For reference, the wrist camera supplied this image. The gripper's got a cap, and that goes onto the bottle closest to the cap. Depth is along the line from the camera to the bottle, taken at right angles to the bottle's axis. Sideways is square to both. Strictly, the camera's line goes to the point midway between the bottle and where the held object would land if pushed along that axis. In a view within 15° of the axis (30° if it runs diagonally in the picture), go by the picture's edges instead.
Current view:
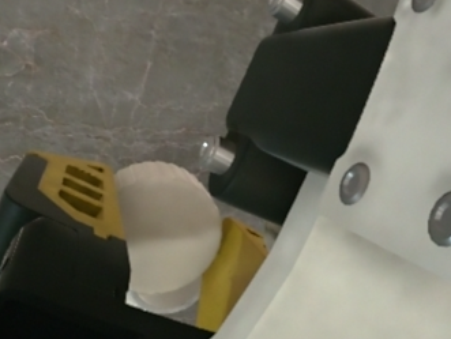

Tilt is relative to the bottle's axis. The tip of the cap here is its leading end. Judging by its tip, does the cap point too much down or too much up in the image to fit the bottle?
up
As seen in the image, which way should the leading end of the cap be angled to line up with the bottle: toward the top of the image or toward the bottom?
bottom
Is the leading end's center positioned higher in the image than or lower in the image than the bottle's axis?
higher
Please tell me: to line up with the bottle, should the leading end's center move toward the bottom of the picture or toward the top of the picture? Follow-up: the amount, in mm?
12.9 mm down
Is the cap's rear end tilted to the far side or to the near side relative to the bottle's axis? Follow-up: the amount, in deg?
5.5 degrees to the near side
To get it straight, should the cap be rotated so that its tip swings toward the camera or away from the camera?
Toward the camera
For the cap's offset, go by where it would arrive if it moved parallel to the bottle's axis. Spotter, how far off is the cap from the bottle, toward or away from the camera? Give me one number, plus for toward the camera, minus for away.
+19.6 mm
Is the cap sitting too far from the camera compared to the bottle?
No
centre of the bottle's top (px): (171, 268)
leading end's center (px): (151, 219)
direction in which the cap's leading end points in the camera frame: [-0.21, -0.12, 0.97]
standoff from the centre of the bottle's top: 8.6 mm
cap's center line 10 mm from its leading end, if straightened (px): (163, 224)
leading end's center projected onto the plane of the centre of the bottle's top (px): (141, 216)
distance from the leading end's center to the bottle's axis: 23.5 mm
